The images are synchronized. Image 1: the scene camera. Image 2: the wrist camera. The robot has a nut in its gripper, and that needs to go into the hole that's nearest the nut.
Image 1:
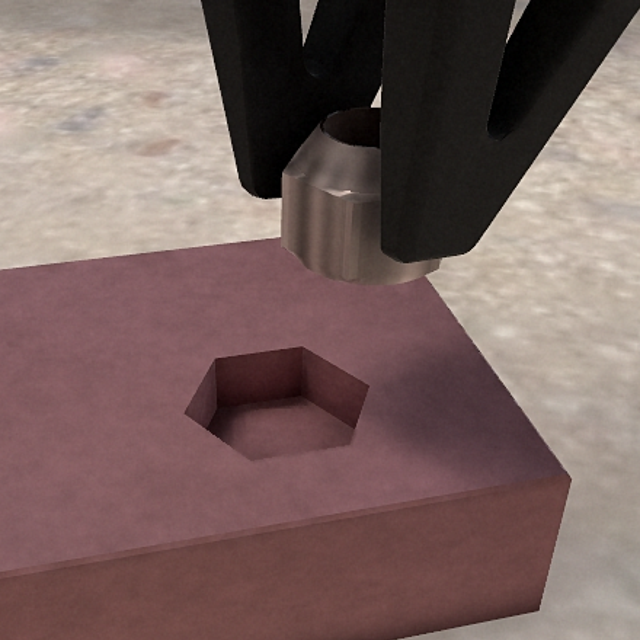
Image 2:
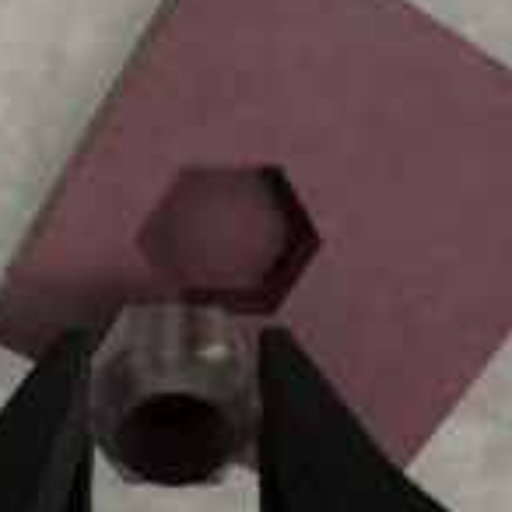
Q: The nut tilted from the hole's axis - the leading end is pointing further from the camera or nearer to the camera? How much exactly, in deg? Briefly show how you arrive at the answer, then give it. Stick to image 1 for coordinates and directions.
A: If it were straight, the nut would be seen about 62° from end-on
It's seen about 63° from end-on
Its back end leans 63 - 62 = 1° further from the camera, so its leading end points nearer to the camera
Final answer: 1° nearer

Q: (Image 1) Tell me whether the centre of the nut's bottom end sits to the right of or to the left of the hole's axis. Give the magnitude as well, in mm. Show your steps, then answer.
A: Leading end at (367, 248), hole at (278, 399)
Gap along the axis ≈ 23.8 mm
Pushed straight in, it lands at (357, 400)
Its miss has a component of 78.6 px to the right
Scale that way ≈ 7.19 px/mm
Offset = 78.6 / 7.19 = 10.9 mm
Final answer: 10.9 mm right

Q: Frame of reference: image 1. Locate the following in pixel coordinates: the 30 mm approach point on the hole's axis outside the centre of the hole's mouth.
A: (279, 201)

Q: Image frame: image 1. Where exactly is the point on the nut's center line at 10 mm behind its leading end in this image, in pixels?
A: (372, 172)

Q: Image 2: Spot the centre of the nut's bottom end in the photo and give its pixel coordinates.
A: (173, 369)

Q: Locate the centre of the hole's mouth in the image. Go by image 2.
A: (229, 241)

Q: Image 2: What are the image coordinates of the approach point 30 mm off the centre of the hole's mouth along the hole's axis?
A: (242, 338)

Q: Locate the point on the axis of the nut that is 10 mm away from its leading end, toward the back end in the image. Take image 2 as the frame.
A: (173, 413)

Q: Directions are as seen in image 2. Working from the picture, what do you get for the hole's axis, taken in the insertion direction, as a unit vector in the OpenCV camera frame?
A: [0.00, -0.23, 0.97]

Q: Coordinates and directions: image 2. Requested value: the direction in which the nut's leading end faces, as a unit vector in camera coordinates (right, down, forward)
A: [-0.01, -0.25, 0.97]

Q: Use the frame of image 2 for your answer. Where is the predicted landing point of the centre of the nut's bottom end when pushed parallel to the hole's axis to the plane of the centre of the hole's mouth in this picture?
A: (173, 290)
